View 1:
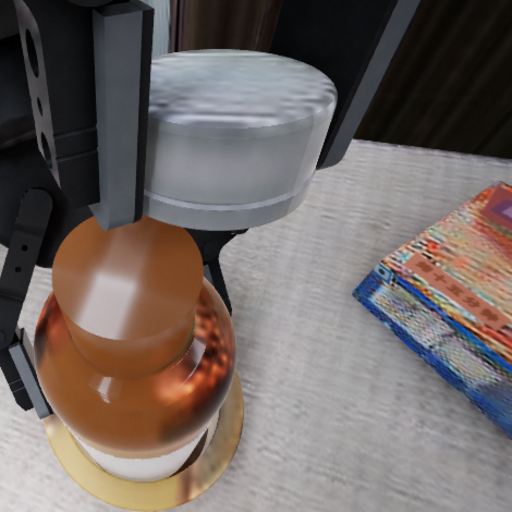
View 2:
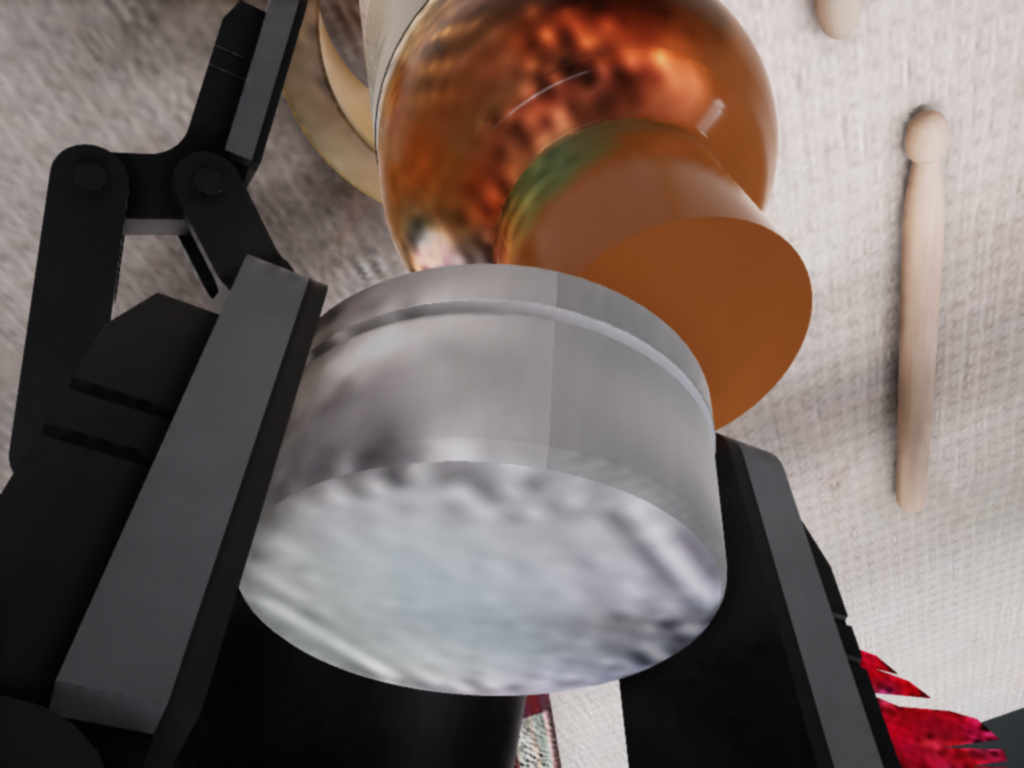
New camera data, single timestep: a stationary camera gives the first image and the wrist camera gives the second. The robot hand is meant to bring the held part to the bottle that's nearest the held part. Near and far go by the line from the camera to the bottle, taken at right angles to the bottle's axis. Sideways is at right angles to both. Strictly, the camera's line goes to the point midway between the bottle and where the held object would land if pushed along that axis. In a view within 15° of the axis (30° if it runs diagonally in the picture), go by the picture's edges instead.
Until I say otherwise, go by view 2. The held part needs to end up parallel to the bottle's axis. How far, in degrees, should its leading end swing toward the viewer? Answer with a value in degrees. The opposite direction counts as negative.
-1
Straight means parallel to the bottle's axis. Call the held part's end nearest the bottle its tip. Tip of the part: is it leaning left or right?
Right.
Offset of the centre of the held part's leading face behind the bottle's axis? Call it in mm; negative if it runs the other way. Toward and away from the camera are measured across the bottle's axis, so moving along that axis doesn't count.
-12
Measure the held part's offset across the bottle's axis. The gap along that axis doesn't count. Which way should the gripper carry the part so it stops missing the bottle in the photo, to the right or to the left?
It should carry it to the right.
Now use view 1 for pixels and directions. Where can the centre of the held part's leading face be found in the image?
(204, 171)
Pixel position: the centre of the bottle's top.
(125, 267)
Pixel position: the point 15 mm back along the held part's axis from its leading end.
(214, 102)
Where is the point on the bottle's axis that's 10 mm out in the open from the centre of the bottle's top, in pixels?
(122, 242)
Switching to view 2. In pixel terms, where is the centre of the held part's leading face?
(495, 426)
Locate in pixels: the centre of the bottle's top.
(674, 348)
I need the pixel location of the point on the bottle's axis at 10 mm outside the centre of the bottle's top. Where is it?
(707, 404)
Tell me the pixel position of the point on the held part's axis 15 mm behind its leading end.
(487, 565)
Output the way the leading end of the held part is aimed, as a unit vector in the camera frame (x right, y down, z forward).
[0.03, -0.74, 0.67]
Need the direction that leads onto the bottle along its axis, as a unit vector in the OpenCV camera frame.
[-0.21, -0.64, 0.74]
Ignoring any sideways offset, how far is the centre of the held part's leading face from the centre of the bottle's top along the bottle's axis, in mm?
12 mm
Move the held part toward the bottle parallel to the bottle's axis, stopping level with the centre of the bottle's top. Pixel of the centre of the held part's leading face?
(473, 349)
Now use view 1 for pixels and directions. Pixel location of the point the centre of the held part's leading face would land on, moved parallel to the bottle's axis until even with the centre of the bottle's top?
(199, 207)
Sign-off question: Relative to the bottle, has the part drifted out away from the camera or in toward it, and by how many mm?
Out away from the camera, 17 mm
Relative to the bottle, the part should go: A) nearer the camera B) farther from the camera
A
